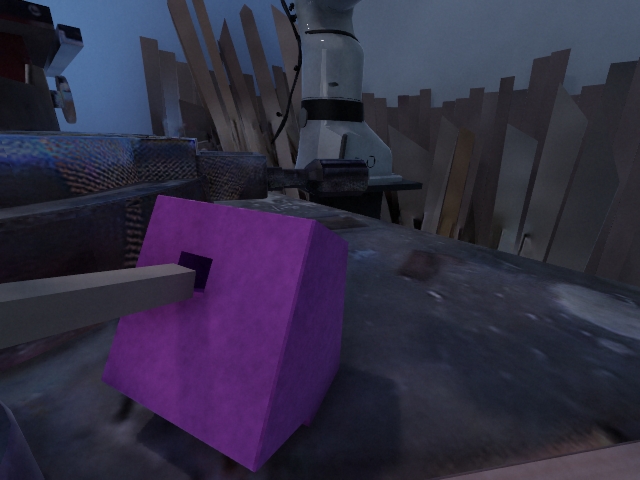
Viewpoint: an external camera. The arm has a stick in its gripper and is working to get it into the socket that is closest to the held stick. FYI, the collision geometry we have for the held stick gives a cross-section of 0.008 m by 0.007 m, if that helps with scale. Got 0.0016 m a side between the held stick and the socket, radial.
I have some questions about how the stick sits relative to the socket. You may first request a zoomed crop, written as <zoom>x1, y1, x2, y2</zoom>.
<zoom>10, 120, 270, 380</zoom>
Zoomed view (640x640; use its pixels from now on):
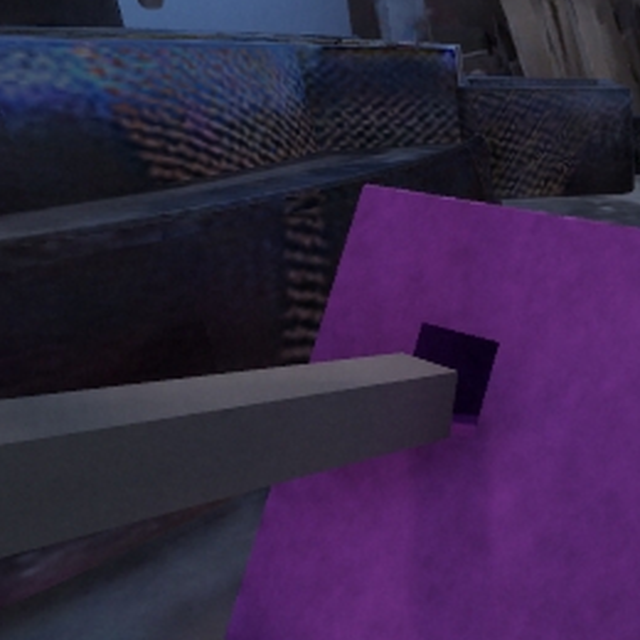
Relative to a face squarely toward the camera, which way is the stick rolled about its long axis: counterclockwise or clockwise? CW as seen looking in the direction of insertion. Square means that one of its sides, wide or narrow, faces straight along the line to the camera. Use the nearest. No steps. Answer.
Clockwise
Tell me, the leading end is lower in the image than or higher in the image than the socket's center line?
Lower
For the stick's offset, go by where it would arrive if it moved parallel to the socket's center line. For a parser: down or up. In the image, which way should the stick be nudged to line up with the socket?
up
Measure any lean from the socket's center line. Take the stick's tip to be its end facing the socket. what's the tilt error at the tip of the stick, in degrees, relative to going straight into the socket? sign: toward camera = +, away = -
+2°
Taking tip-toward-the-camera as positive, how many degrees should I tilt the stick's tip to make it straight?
-2 degrees
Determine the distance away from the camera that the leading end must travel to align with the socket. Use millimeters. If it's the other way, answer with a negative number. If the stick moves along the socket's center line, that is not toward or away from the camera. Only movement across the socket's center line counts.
0
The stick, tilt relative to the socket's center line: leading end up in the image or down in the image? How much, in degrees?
Up, 12 deg
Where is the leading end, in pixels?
[425, 394]
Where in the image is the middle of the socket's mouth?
[446, 378]
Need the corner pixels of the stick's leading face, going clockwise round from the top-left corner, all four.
[402, 352], [458, 371], [449, 437], [394, 416]
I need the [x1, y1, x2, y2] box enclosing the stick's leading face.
[394, 352, 458, 437]
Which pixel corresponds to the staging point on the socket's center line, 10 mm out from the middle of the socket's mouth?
[364, 370]
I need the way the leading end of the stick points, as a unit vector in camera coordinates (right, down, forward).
[0.39, -0.03, 0.92]
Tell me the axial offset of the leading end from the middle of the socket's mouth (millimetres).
2 mm
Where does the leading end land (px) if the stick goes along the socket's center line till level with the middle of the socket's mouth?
[443, 395]
